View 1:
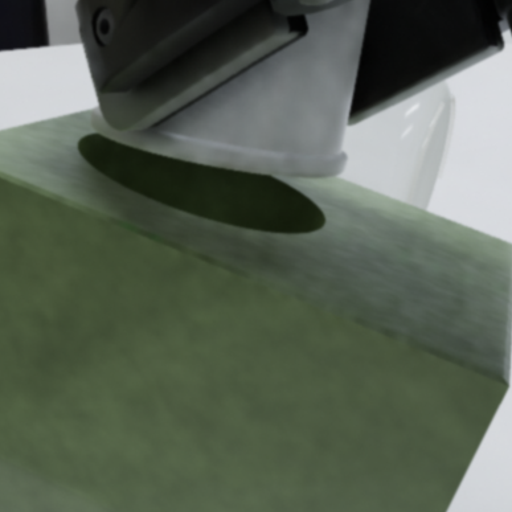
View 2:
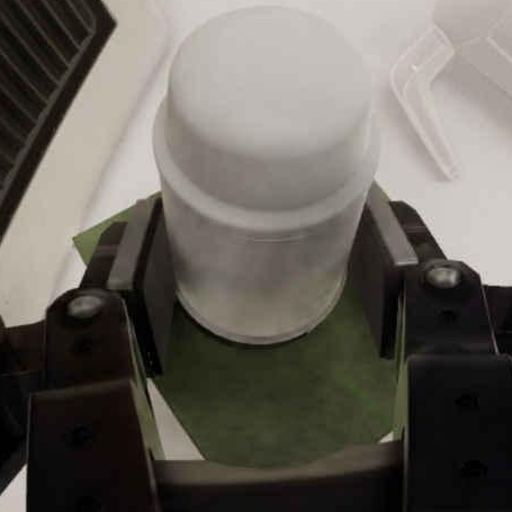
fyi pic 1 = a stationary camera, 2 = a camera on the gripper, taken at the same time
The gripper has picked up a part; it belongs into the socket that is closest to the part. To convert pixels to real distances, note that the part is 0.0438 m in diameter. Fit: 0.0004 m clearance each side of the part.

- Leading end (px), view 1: (216, 151)
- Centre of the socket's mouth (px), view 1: (203, 179)
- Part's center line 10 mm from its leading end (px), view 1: (228, 92)
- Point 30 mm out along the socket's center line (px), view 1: (259, 3)
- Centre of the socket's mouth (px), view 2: (254, 264)
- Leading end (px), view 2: (257, 260)
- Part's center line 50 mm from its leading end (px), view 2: (269, 143)
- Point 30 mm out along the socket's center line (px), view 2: (263, 227)
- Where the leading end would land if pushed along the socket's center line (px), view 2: (256, 266)
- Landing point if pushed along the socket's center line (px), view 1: (206, 180)

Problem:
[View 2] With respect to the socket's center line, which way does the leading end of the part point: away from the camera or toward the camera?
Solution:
Toward

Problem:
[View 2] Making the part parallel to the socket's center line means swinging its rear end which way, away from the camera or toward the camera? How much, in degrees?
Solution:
Toward, 7°

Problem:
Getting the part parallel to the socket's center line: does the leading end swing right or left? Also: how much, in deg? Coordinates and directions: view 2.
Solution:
Left, 3°

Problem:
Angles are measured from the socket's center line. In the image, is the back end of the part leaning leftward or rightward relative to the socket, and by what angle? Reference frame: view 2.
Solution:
Leftward, 3°

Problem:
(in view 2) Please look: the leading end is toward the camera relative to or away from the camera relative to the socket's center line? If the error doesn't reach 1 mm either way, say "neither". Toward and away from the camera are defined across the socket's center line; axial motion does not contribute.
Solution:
neither

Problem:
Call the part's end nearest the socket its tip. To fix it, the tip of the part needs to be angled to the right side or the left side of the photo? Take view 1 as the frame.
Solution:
It needs to be angled to the left side.

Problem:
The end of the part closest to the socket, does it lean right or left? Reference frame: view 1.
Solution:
It leans right.
